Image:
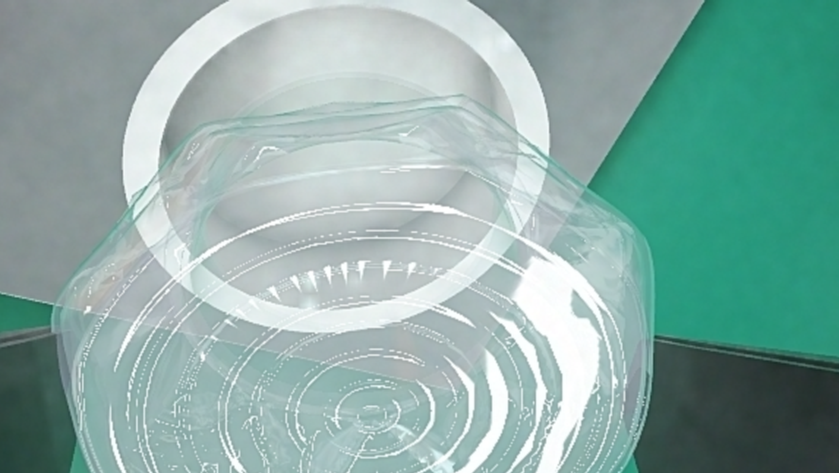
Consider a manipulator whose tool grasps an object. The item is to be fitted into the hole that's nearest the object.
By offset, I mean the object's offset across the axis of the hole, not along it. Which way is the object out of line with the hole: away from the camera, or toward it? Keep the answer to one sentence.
It is out of line away from the camera.

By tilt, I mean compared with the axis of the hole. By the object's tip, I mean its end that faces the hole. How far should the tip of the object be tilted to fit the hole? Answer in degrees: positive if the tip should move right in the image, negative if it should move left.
-4°

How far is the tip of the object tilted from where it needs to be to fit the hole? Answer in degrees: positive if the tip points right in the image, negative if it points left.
+4°

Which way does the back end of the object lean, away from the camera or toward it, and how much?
Toward the camera, 5 degrees.
